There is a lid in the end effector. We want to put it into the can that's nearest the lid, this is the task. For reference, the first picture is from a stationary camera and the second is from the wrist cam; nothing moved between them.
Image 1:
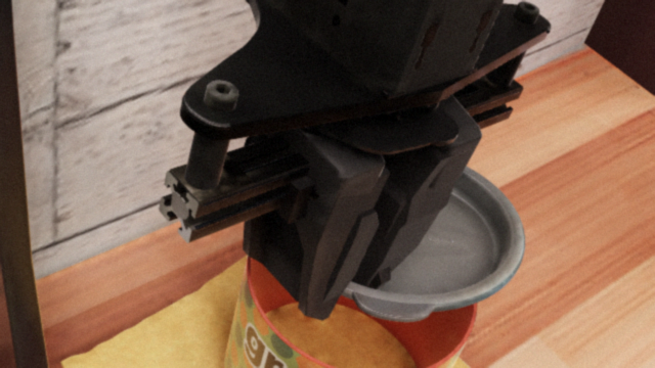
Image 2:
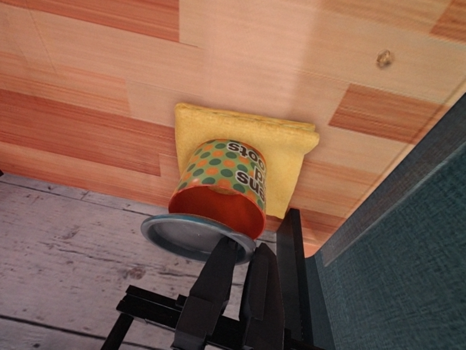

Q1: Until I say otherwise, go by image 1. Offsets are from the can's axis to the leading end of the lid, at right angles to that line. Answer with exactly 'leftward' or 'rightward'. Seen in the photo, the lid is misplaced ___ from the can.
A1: rightward
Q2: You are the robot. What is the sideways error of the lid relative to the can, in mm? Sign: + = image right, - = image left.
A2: +3.8 mm
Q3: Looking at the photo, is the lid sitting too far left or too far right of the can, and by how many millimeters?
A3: Too far right, 3.8 mm
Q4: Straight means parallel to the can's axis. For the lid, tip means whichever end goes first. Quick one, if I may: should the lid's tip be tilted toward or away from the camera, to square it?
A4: Away
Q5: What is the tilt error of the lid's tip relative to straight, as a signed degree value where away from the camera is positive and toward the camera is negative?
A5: -5.7°
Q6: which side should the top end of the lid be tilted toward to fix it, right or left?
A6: right
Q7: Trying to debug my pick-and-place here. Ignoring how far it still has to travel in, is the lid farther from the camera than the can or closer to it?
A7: Farther
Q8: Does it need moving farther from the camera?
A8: No.
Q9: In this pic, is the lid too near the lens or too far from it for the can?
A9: Too far
